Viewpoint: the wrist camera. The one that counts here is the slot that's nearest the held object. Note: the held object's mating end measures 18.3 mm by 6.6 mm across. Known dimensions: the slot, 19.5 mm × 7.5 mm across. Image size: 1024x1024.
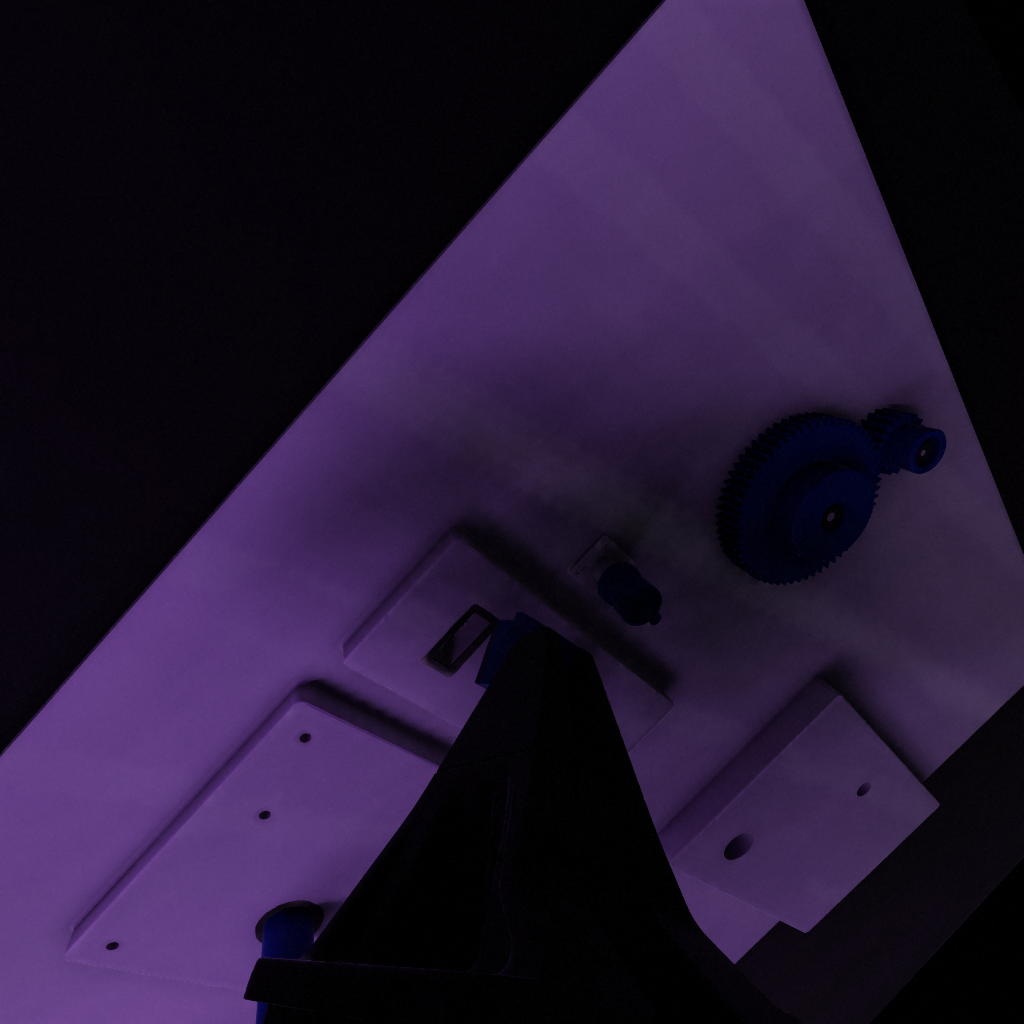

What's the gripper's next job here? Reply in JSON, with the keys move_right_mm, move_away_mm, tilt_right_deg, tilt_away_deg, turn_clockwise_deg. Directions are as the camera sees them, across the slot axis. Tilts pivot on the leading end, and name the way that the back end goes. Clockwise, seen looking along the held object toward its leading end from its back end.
{"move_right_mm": -6.8, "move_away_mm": 2.9, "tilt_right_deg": -33, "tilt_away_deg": 20, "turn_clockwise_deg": 3}
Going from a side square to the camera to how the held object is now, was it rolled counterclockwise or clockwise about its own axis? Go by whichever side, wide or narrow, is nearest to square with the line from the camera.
Clockwise
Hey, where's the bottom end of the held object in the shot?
(493, 655)
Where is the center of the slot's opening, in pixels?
(462, 641)
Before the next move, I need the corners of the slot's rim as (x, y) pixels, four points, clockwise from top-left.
(474, 612), (492, 624), (449, 669), (431, 658)
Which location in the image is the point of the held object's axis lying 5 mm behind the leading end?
(505, 655)
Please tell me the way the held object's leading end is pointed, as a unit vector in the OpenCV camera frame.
[-0.66, 0.17, 0.73]
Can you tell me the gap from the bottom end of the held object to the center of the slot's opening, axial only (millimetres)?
15.7 mm
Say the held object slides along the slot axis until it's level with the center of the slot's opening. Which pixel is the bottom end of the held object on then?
(479, 624)
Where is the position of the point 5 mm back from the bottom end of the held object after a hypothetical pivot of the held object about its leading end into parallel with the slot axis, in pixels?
(499, 666)
